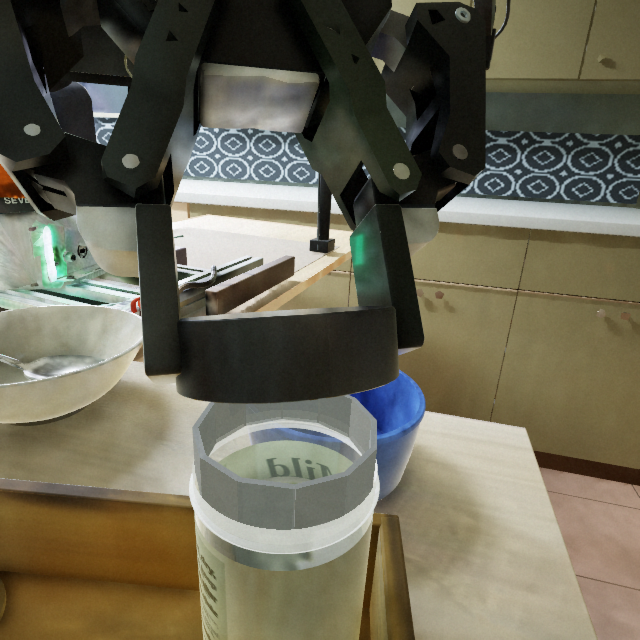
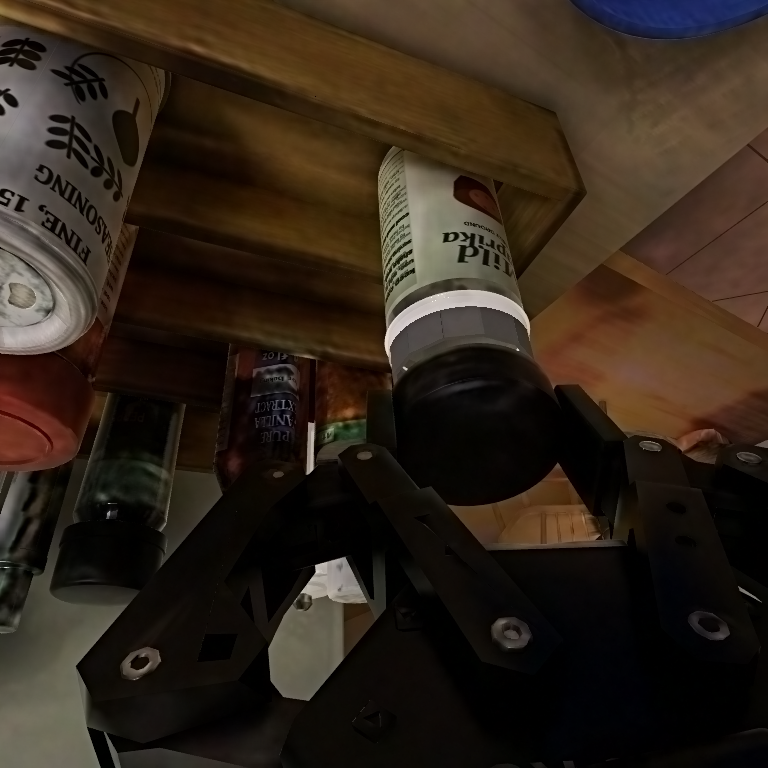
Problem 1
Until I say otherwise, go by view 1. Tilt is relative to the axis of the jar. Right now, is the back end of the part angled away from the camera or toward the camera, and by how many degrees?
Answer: Away from the camera, 18 degrees
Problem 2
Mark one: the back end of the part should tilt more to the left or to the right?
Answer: right
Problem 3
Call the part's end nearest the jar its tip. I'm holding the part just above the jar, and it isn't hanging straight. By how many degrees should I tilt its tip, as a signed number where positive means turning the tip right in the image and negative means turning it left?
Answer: -5°
